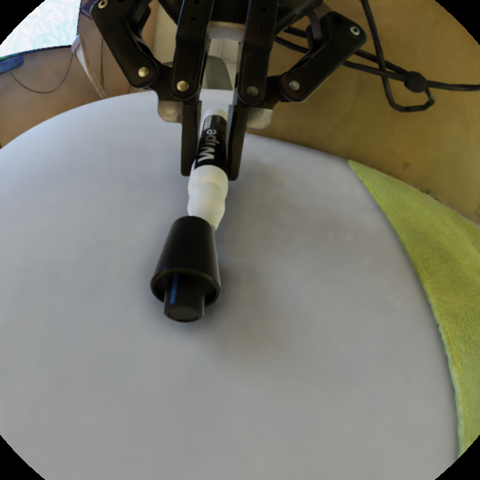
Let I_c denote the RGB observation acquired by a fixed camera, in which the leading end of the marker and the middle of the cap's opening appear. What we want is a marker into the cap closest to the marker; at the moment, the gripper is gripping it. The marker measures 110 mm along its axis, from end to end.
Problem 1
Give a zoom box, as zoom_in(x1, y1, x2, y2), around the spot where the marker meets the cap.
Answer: zoom_in(130, 150, 280, 300)
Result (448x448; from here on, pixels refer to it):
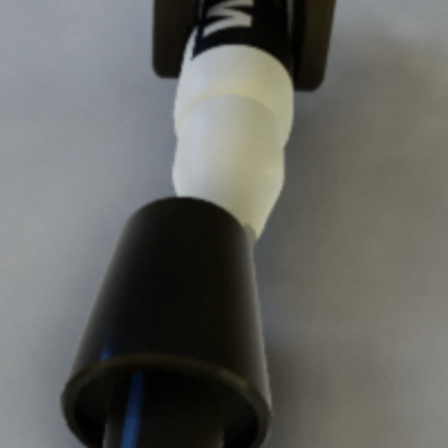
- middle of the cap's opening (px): (184, 250)
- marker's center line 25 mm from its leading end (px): (234, 107)
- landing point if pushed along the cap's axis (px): (221, 259)
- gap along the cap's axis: 3.8 mm
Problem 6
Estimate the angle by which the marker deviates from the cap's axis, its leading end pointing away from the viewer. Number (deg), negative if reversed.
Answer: 10
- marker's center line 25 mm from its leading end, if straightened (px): (232, 131)
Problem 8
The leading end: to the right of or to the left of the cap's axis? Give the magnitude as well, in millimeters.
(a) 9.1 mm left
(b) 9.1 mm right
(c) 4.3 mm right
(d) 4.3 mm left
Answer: c
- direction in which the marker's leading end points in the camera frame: [0.05, 0.79, -0.61]
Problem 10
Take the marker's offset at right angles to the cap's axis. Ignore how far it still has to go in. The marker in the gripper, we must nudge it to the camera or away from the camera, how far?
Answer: To the camera, 0.7 mm.
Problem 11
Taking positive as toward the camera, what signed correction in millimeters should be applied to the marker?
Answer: +0.7 mm
